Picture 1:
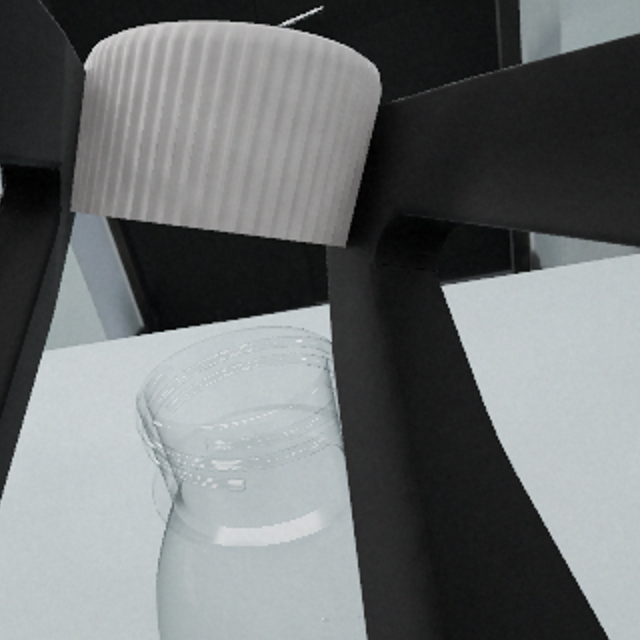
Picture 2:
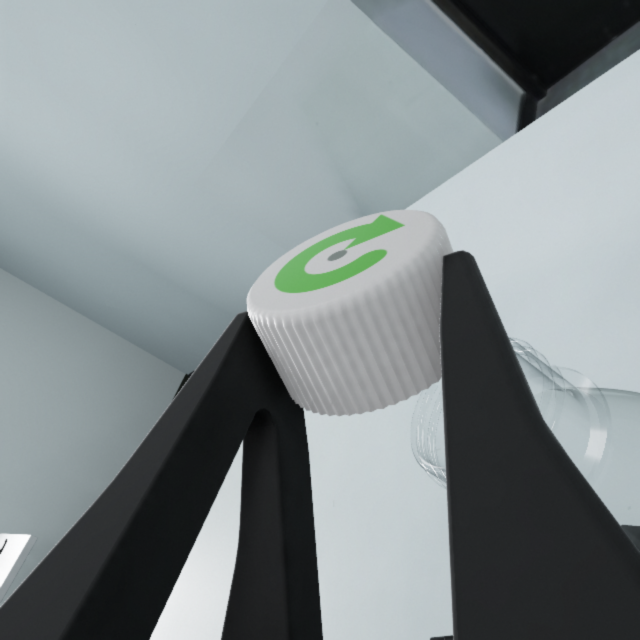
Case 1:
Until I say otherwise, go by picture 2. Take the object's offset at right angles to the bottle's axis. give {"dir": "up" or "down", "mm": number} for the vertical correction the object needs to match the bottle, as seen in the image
{"dir": "up", "mm": 0.7}
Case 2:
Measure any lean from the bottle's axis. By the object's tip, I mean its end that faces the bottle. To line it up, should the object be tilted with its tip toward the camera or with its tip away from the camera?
Tilt it 7.5° with its tip toward the camera.
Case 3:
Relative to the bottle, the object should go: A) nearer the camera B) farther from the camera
B
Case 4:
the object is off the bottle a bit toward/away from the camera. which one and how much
toward, 3.0 mm
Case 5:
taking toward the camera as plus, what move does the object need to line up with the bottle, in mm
-3.0 mm
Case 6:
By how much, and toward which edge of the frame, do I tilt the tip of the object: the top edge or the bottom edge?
27.8° toward the top edge
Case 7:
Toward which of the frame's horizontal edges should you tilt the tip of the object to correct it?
Toward the top edge
